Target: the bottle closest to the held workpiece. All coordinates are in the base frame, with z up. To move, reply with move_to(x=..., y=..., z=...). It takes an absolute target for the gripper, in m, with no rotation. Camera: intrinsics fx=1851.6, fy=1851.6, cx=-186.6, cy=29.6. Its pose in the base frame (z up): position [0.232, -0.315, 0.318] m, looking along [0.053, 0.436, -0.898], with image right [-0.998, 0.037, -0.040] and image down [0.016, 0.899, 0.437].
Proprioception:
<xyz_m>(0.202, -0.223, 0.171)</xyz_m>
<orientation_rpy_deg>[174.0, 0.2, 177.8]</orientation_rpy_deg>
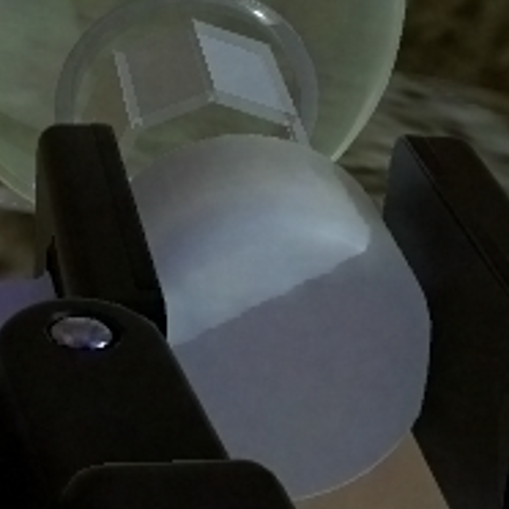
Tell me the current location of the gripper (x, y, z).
(0.202, -0.223, 0.171)
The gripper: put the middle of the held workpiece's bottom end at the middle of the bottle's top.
move_to(x=0.203, y=-0.224, z=0.158)
